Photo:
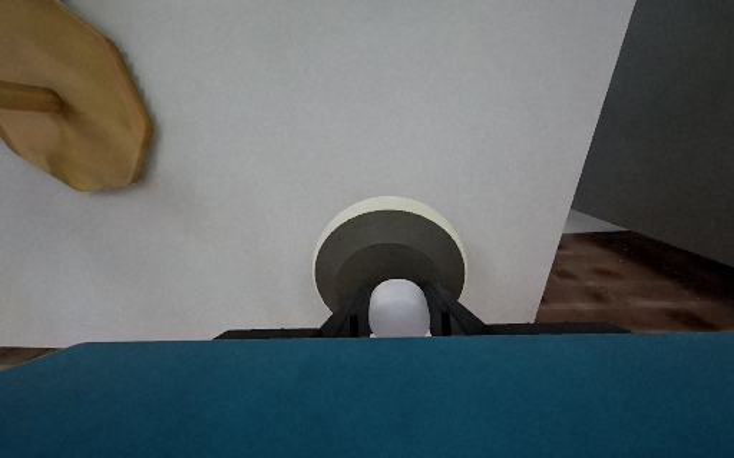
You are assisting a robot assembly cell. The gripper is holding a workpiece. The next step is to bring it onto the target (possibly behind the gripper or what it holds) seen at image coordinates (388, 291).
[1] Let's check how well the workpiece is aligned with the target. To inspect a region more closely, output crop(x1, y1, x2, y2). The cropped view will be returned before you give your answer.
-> crop(280, 150, 500, 370)
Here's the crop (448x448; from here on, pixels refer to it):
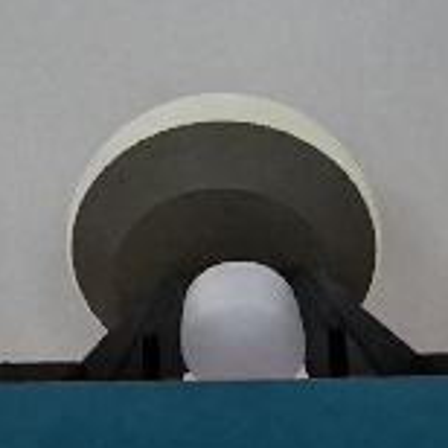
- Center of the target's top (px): [220, 286]
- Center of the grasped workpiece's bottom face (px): [239, 309]
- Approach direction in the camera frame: [0.07, -0.38, 0.92]
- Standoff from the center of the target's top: 16.5 mm
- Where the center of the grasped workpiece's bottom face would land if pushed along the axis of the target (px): [236, 272]
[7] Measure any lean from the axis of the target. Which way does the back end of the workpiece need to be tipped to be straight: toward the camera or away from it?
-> The back end needs to be tipped away from the camera.
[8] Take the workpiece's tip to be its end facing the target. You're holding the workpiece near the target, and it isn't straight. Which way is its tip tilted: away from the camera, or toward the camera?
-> away
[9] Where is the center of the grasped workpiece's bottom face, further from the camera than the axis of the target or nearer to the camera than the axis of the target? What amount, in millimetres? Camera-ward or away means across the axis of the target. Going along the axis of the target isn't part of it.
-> Nearer, 4.9 mm
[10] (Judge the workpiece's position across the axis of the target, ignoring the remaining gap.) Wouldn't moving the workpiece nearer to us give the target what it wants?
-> No
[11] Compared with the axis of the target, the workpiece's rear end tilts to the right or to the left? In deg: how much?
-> 0°
